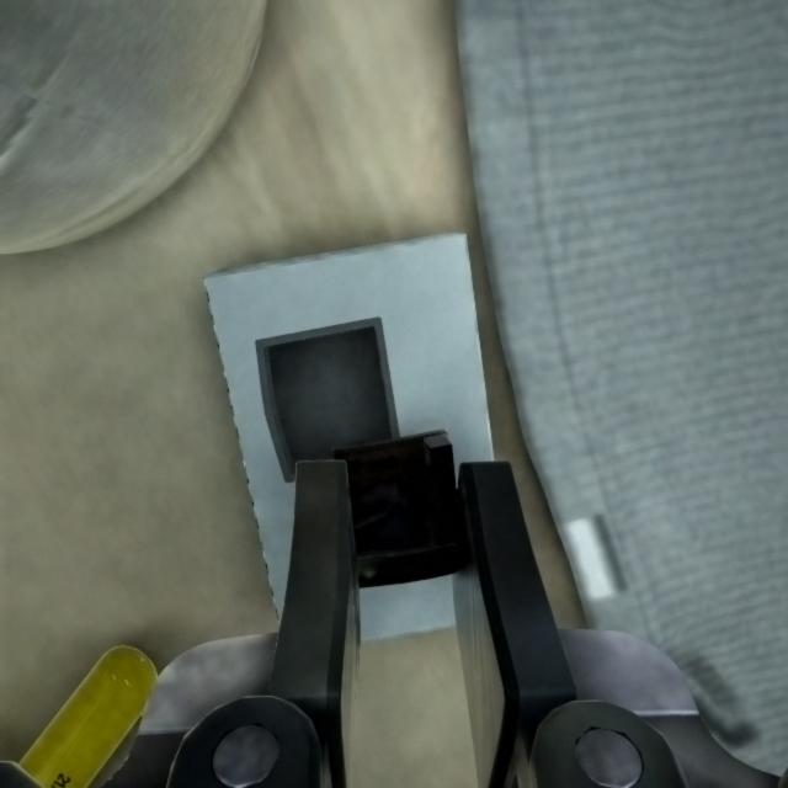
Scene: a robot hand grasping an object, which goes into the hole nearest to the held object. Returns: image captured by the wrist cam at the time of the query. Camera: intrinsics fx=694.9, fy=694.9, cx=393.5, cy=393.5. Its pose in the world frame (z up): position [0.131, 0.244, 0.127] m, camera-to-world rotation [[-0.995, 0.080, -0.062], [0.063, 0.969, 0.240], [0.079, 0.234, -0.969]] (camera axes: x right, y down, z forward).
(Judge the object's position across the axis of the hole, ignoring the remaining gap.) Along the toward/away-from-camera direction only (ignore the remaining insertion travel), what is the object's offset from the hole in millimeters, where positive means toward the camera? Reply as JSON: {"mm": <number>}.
{"mm": -13}

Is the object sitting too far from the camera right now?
Yes

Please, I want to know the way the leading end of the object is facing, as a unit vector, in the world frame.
[0.02, 0.01, -1.00]

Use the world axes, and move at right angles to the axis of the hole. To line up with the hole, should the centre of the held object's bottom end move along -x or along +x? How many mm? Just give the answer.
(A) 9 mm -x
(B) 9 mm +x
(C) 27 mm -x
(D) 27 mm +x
B

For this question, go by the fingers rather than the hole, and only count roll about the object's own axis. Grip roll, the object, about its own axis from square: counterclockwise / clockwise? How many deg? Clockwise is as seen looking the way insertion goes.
Counterclockwise, 6°

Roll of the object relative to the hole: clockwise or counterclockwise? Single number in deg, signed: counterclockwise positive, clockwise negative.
-2

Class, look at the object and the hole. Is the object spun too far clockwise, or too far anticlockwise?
clockwise

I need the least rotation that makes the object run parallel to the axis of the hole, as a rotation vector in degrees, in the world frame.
[0, 1, 0]

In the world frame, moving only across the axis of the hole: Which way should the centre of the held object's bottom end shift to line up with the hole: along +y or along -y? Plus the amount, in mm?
-y, 13 mm

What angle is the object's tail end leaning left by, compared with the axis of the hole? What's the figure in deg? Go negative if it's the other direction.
-1
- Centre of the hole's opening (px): (329, 402)
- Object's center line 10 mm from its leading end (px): (402, 530)
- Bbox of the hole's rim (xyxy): [258, 326, 396, 475]
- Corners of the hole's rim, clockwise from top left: (258, 345), (375, 326), (396, 456), (284, 475)
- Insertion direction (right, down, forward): [-0.08, -0.23, 0.97]
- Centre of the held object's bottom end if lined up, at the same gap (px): (327, 424)
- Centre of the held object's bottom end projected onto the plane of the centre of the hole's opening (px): (388, 473)
